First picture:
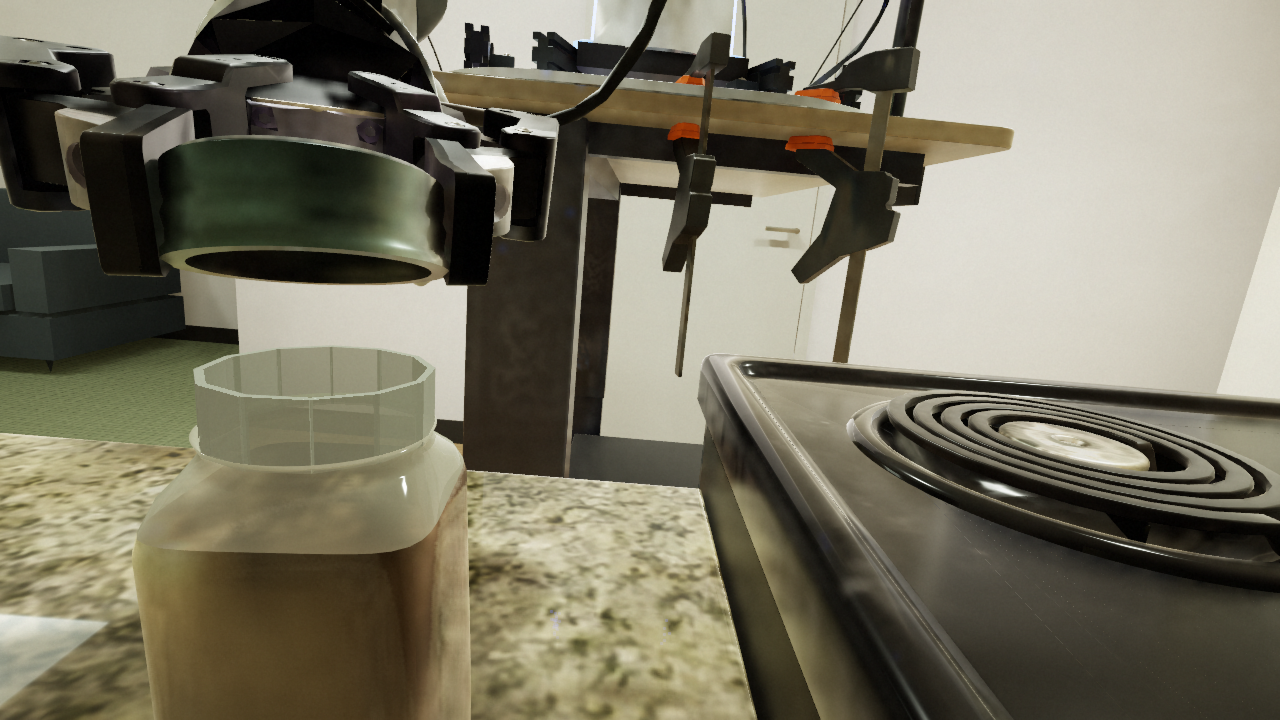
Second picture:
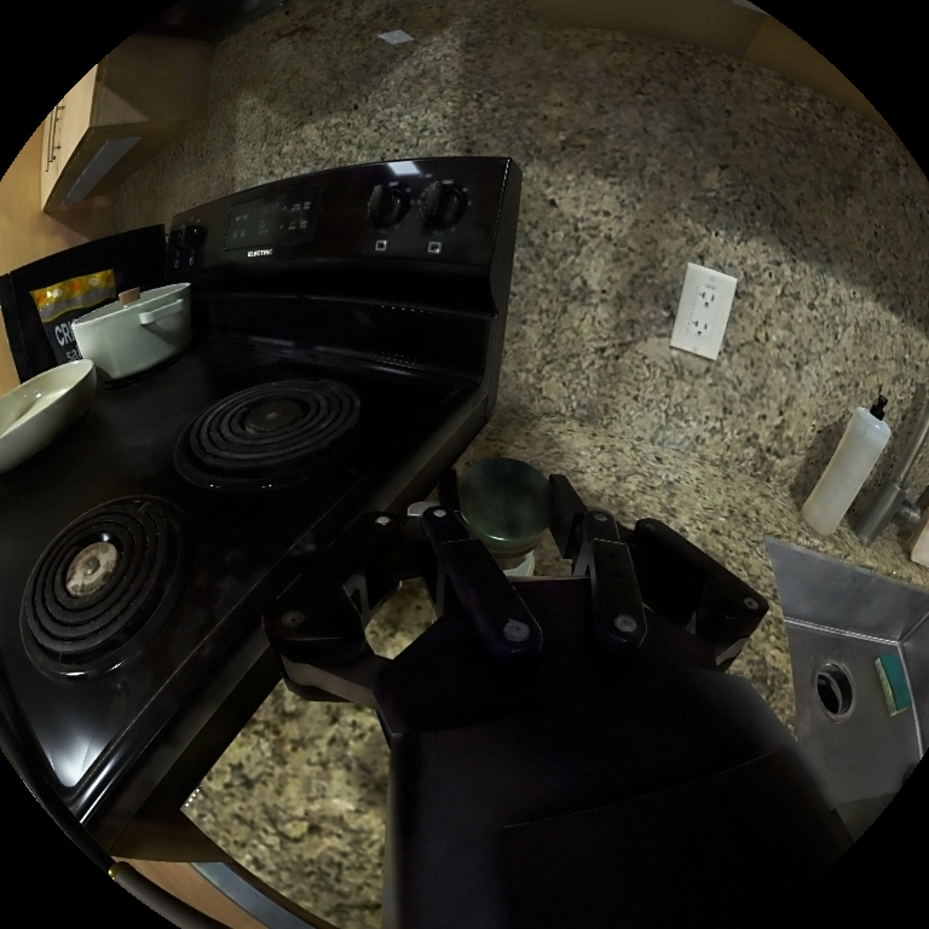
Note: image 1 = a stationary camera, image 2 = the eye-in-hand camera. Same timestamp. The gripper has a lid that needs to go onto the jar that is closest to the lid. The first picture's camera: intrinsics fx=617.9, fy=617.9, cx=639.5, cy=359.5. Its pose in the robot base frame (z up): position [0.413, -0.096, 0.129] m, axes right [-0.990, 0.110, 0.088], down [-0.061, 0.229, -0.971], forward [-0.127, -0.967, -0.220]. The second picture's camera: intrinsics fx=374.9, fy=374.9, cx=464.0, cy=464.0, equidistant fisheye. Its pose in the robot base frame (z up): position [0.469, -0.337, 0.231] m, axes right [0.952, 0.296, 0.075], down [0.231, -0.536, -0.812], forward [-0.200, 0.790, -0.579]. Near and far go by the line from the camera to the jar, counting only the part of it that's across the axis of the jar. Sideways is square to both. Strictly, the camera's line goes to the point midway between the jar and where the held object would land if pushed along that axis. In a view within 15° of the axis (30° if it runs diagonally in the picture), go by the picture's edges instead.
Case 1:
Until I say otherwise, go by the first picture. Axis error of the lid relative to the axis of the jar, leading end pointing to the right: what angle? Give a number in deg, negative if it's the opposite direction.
0
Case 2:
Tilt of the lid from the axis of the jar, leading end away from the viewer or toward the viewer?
Toward
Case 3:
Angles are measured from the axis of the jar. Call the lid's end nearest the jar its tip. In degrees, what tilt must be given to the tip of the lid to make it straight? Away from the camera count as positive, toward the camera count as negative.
+14°
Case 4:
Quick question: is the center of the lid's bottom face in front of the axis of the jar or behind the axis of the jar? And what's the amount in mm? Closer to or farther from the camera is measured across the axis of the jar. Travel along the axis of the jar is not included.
0 mm
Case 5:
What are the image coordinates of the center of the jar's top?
[322, 368]
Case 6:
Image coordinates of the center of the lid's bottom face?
[319, 270]
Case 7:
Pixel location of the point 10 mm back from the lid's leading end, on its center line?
[317, 213]
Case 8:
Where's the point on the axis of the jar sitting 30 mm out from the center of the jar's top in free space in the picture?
[318, 199]
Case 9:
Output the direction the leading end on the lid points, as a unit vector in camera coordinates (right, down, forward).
[0.02, 1.00, 0.00]
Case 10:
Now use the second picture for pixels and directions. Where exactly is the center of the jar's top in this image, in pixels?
[494, 542]
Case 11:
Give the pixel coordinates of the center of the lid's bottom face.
[500, 515]
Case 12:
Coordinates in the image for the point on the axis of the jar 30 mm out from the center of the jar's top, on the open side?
[503, 495]
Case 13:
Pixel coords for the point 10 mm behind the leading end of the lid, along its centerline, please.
[504, 503]
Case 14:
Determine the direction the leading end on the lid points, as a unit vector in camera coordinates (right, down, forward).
[-0.09, 0.65, 0.76]
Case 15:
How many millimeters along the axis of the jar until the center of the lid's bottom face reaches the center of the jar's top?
18 mm
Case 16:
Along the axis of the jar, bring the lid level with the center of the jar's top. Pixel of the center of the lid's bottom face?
[495, 542]
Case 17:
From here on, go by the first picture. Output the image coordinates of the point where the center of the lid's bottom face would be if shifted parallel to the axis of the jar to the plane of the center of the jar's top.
[321, 368]
